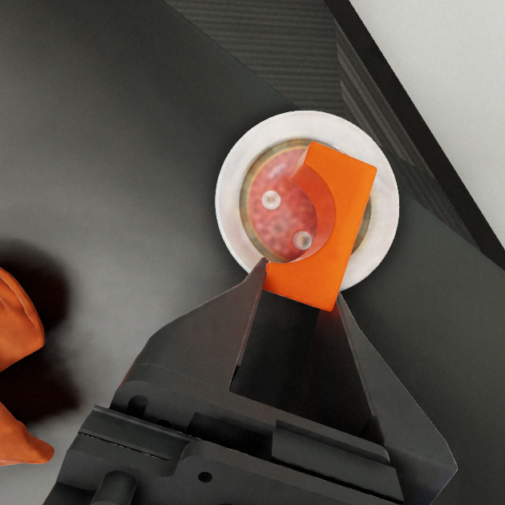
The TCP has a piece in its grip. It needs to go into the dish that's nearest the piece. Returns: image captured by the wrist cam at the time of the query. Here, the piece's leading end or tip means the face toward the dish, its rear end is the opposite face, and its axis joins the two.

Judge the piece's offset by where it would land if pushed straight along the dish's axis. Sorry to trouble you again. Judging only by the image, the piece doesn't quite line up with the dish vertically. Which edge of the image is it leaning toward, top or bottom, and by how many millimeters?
Bottom, 14 mm

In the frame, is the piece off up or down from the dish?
down

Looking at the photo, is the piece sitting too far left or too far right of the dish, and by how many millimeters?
Too far left, 3 mm

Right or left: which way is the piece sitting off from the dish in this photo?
left

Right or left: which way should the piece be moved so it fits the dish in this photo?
right

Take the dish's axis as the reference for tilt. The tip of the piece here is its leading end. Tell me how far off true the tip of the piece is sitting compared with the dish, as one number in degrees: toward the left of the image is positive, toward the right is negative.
2°

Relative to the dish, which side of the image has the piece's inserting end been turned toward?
Left

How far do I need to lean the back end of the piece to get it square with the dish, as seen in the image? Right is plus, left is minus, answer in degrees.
-2°

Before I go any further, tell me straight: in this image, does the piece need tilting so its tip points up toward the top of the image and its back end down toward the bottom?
Yes
